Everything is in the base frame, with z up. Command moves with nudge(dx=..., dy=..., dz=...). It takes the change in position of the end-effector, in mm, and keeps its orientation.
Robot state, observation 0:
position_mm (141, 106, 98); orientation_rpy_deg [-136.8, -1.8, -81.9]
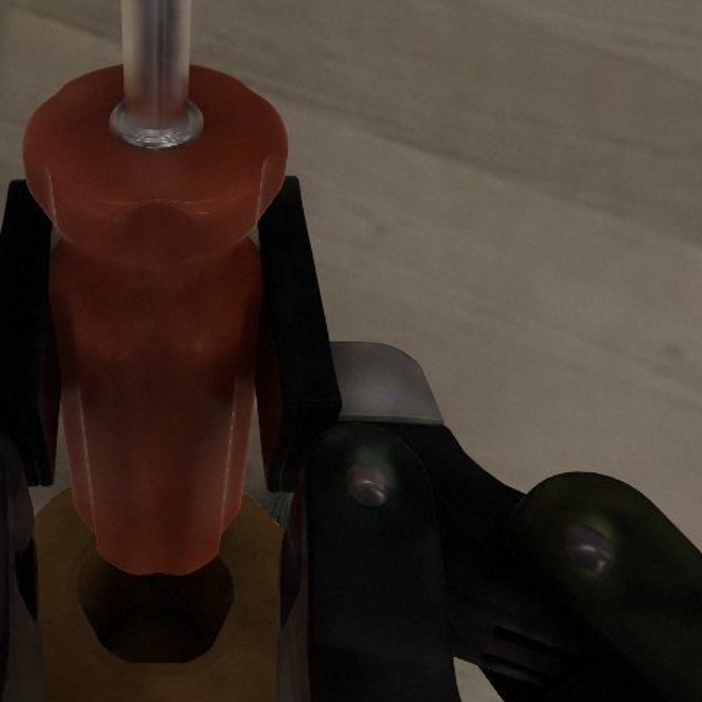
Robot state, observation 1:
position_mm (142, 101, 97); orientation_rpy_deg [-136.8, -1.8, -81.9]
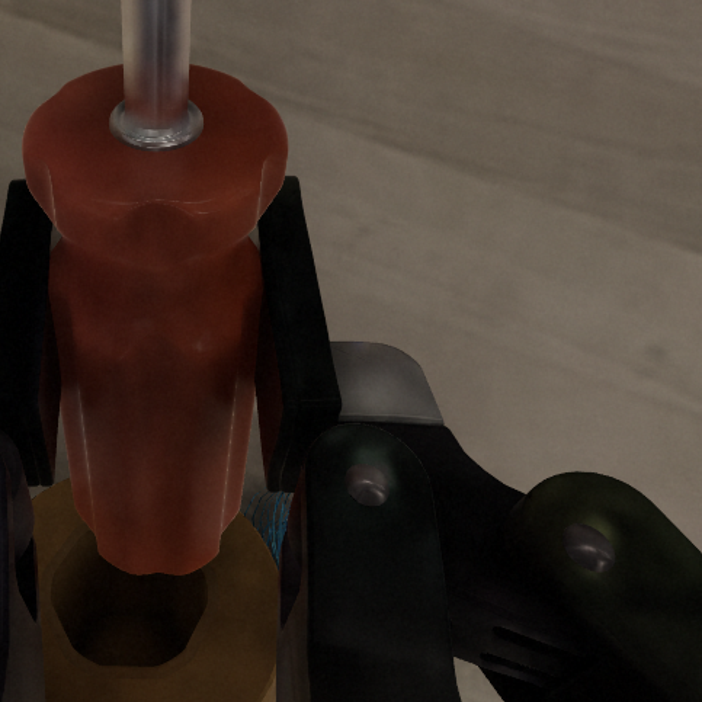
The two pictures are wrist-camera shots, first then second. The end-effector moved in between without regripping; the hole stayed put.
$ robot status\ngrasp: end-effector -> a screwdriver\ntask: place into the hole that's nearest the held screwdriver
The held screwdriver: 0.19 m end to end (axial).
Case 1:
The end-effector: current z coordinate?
97 mm
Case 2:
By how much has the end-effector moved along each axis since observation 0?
(1, -5, -1)
